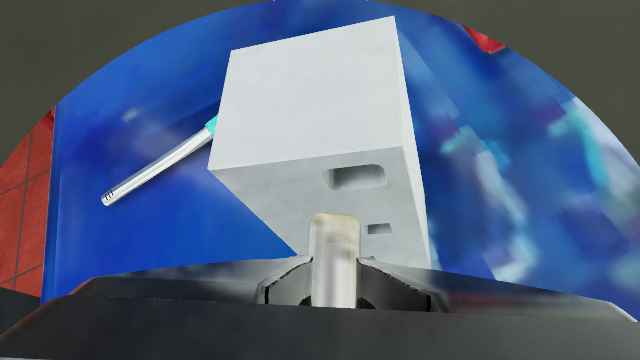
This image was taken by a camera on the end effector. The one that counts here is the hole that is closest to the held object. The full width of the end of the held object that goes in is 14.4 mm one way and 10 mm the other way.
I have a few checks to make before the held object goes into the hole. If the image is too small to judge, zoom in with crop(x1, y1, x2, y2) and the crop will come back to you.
crop(190, 80, 440, 330)
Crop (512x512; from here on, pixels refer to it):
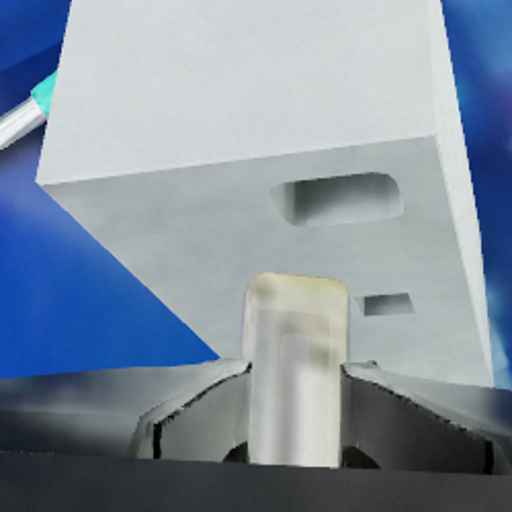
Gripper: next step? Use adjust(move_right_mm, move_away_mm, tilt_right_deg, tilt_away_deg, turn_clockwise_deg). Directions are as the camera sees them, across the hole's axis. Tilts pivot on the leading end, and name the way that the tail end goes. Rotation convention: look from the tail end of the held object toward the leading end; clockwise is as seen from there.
adjust(6.0, -1.7, 1, -4, -26)
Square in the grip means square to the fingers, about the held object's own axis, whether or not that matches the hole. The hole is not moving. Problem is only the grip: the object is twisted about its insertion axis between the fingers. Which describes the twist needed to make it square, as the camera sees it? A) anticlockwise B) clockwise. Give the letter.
A
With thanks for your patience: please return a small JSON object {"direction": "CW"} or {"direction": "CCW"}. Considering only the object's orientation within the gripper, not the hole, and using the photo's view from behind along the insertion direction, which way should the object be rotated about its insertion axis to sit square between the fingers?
{"direction": "CCW"}
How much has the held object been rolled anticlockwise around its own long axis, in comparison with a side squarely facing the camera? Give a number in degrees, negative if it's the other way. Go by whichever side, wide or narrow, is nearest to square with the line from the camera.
-10
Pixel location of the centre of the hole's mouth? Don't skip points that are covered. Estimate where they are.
(337, 201)
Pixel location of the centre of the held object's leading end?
(295, 281)
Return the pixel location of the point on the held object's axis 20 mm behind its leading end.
(291, 422)
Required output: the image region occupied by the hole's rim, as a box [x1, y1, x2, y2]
[263, 169, 407, 229]
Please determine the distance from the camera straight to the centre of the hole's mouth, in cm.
12.4 cm
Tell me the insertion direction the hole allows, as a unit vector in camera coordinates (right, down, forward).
[0.04, -0.88, 0.48]
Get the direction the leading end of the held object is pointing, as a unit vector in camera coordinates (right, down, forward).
[0.05, -0.91, 0.42]
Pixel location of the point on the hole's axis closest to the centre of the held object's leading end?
(337, 277)
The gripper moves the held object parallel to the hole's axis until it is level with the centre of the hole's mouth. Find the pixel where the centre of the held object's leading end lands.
(297, 206)
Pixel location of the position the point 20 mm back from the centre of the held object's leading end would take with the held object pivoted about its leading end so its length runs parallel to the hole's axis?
(292, 420)
